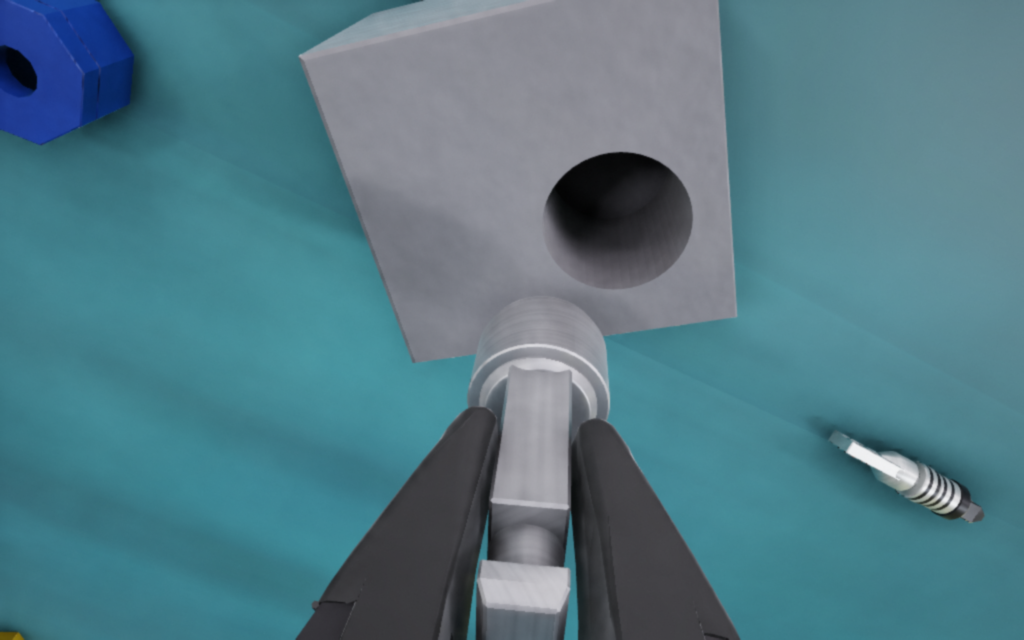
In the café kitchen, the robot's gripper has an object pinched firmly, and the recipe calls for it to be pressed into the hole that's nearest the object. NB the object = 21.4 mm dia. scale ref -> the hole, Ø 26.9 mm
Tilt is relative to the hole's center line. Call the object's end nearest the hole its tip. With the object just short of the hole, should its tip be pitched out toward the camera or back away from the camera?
Out toward the camera
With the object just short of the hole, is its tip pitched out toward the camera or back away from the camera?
Back away from the camera
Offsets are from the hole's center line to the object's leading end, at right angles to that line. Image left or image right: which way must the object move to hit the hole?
Image right
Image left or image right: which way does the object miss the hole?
Image left
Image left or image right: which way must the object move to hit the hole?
Image right
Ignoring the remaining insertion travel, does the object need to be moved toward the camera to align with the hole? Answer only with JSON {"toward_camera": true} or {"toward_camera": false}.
{"toward_camera": true}
